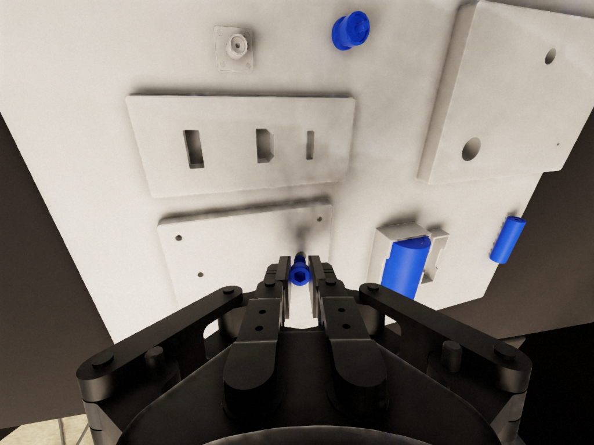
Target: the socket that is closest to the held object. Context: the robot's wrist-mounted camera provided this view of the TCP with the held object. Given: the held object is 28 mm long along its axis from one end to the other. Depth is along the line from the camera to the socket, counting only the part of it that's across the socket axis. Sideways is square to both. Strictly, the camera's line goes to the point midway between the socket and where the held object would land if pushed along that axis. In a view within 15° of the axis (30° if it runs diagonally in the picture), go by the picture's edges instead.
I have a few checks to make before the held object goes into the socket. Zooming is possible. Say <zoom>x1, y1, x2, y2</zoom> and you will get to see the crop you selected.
<zoom>250, 210, 350, 310</zoom>
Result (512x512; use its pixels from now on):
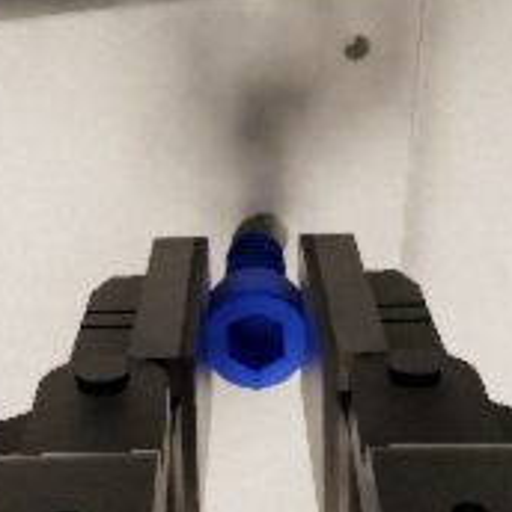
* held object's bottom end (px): (255, 259)
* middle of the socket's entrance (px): (261, 240)
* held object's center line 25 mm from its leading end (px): (255, 330)
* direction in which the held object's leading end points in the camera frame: [0.01, -0.20, 0.98]
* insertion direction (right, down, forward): [-0.31, -0.44, 0.84]
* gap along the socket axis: 4.1 mm
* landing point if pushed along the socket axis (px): (246, 242)
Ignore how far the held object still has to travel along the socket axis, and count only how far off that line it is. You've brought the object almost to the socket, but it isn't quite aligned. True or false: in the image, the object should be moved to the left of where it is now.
False
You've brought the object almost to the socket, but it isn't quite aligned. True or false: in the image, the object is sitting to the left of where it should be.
True
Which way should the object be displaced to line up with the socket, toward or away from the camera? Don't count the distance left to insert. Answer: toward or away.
away
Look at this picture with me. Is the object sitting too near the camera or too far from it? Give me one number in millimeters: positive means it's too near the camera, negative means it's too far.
+1.0 mm
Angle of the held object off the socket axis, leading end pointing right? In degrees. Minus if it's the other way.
9.5
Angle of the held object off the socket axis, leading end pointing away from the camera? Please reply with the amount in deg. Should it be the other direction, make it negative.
22.9
